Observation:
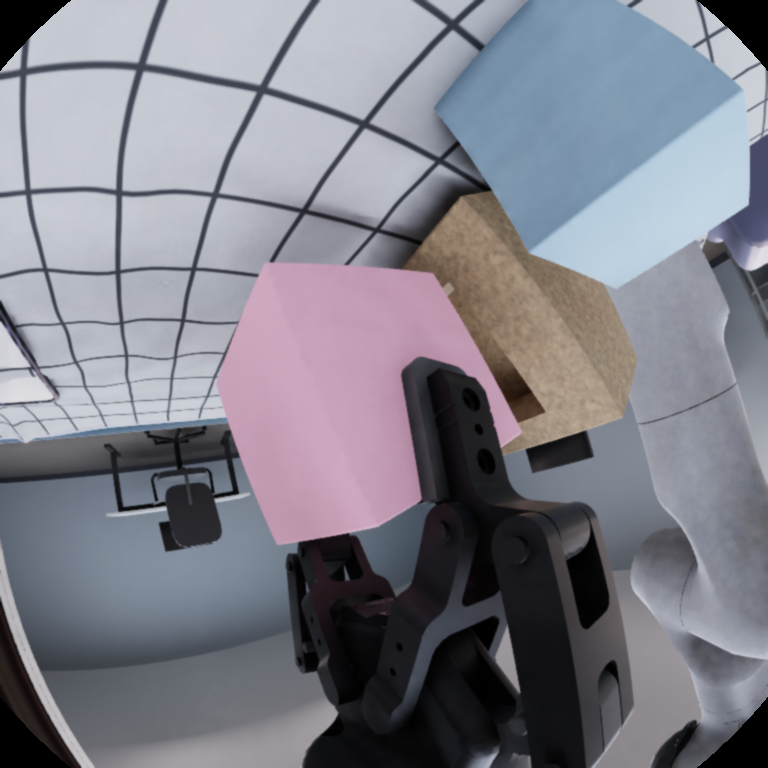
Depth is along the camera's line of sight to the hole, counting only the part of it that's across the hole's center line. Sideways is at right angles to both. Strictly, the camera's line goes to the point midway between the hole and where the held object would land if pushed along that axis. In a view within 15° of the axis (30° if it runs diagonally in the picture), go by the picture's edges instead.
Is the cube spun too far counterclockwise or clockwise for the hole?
Counterclockwise

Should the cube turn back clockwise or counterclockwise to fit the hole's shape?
clockwise

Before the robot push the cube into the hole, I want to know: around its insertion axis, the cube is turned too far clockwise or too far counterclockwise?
Too far counterclockwise

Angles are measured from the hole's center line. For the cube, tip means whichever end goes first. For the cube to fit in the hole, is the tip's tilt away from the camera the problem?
Yes

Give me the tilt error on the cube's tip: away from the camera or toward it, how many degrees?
Away from the camera, 14.2°

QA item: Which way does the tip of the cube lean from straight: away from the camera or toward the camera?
The tip leans 14.2° away from the camera.

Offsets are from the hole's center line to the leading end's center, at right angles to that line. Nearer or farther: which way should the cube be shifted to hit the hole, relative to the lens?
Farther

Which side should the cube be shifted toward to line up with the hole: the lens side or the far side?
the far side

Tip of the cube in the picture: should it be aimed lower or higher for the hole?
higher

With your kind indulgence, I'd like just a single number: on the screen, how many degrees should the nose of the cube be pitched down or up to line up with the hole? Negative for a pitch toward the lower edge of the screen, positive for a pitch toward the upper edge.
+15.9°

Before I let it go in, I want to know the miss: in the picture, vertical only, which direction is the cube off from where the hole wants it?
Up

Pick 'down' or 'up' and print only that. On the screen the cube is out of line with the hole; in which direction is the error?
up

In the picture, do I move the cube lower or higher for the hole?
Move it lower in the picture.
